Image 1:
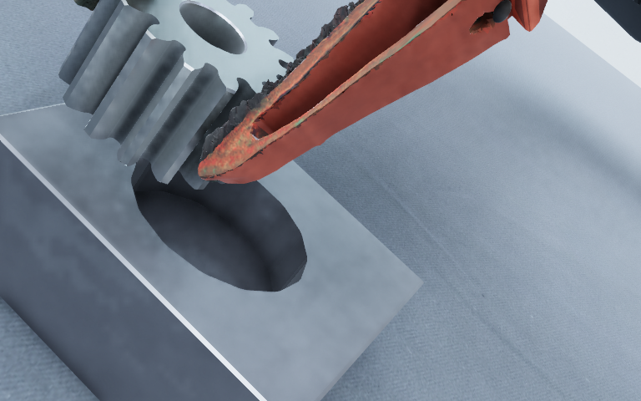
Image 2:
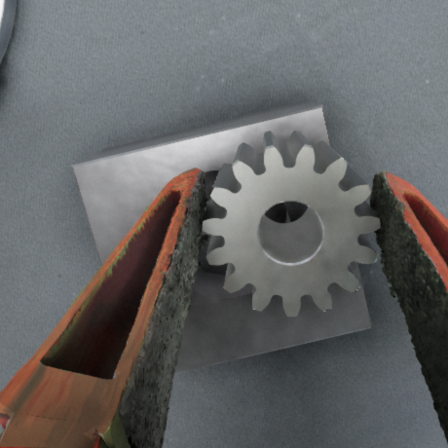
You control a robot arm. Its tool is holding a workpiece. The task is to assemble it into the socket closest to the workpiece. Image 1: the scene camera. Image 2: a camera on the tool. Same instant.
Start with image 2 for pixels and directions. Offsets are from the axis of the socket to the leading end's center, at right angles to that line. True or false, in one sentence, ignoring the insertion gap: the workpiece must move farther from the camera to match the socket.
True, it must move farther from the camera.
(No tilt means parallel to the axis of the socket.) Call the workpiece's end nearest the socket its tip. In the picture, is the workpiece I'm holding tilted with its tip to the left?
No
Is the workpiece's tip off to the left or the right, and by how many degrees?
The right, 3.0°
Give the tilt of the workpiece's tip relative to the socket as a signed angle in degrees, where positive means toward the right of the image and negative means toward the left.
+3.0°
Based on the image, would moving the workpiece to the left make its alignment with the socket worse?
No
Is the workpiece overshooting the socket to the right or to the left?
right
